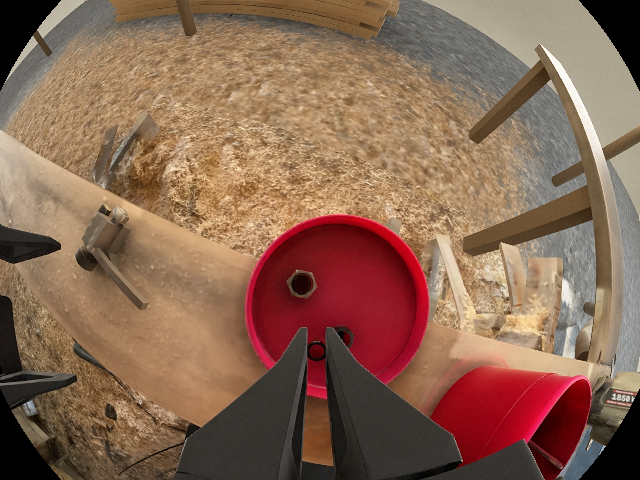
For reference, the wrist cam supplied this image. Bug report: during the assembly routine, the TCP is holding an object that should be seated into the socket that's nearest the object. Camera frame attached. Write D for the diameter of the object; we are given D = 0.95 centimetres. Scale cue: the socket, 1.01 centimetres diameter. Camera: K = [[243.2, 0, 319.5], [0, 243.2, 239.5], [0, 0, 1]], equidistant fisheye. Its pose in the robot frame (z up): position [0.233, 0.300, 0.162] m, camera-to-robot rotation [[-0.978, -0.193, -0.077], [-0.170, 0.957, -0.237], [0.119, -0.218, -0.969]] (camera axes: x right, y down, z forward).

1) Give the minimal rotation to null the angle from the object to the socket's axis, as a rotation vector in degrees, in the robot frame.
[2, -5, 0]

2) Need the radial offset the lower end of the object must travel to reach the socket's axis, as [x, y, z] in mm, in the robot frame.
[-17.3, -1.3, 0.0]

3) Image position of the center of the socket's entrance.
(342, 339)

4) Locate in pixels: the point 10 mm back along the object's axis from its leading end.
(316, 348)

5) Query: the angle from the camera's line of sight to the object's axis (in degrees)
13

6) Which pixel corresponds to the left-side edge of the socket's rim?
(333, 339)

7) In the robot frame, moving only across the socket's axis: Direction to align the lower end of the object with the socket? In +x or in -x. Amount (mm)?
17.3 mm -x

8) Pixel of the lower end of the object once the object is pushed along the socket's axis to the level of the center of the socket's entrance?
(312, 337)

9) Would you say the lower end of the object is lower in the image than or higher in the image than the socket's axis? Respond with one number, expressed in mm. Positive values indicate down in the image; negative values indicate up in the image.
-1.7

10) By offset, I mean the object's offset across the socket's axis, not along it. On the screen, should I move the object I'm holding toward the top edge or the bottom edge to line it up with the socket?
bottom

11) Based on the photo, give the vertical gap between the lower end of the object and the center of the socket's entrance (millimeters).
19.5

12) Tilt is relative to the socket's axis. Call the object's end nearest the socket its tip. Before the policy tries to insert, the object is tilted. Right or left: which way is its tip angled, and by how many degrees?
Right, 6 degrees

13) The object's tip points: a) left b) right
b
